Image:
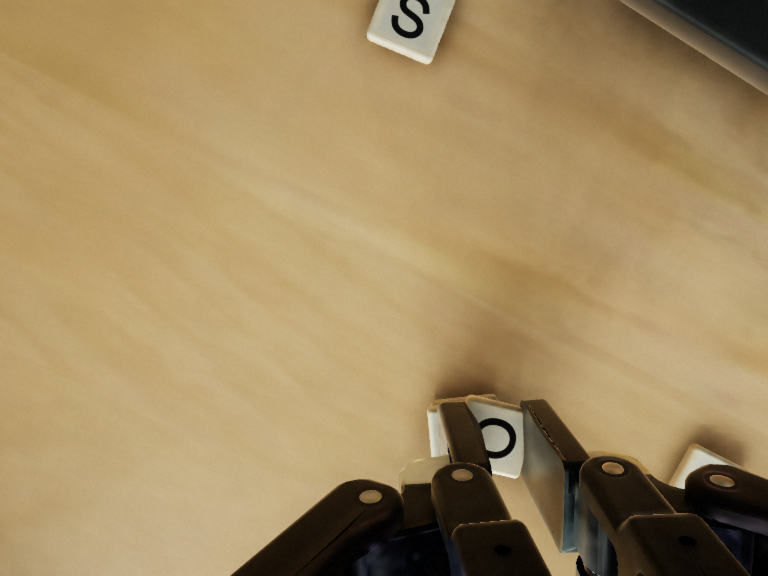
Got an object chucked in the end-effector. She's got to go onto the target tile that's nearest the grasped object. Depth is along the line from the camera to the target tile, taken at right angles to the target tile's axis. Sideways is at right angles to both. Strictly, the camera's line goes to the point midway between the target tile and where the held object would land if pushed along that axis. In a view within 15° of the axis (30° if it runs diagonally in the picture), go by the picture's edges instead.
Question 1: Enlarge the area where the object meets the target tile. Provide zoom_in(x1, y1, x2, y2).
zoom_in(390, 320, 580, 510)
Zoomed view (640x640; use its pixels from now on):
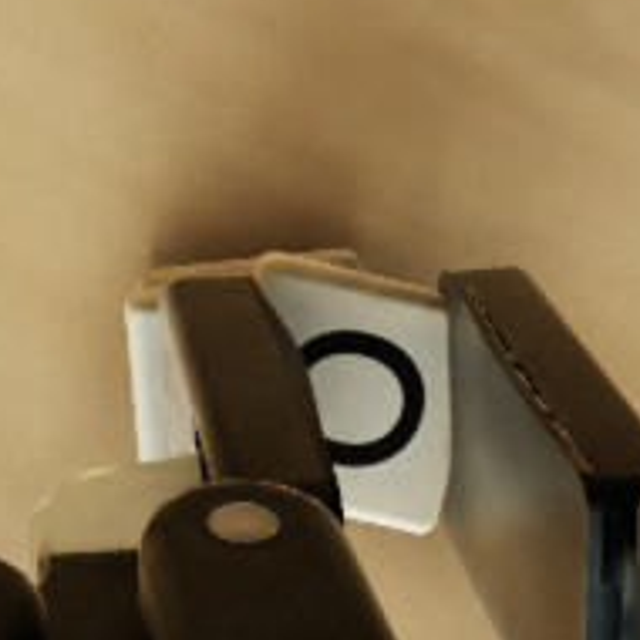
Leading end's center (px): [340, 384]
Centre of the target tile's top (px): [253, 403]
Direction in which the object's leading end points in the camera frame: [-0.03, -0.06, 1.00]
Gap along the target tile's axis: 1.9 mm
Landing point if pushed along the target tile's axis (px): [335, 376]
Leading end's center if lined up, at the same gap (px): [257, 411]
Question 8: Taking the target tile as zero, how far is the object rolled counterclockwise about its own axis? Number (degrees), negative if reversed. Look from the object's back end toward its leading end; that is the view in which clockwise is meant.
-19.8
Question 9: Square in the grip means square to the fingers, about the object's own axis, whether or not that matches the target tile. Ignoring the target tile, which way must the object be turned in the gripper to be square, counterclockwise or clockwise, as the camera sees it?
It must be turned counterclockwise in the gripper.
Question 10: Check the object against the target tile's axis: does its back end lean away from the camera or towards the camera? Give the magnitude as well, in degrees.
1.5° towards
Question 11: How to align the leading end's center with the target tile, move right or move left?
Left
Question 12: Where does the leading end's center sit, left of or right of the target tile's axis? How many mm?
6.8 mm right
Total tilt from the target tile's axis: 1.5°
